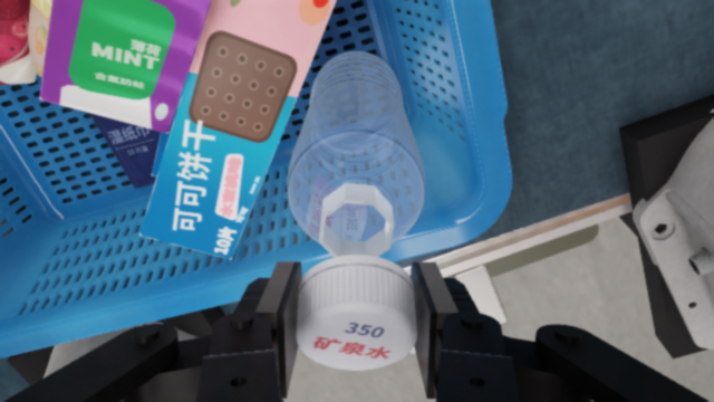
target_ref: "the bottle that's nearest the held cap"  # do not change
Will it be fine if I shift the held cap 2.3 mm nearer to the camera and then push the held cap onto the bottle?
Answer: No. That move goes the wrong way. Tilt the held cap's rear end 17° nearer to the camera, pivoting on its leading end. Shift the held cap 2.3 mm further from the camera. Then push it straight on.
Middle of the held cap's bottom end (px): [356, 290]
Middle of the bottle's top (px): [356, 232]
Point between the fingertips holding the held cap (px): [356, 300]
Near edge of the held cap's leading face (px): [356, 253]
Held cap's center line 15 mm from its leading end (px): [356, 336]
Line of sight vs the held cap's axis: 54°
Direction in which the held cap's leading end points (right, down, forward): [-0.01, -0.70, 0.72]
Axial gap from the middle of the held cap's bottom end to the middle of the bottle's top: 36.0 mm
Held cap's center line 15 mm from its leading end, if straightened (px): [356, 325]
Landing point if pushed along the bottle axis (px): [356, 227]
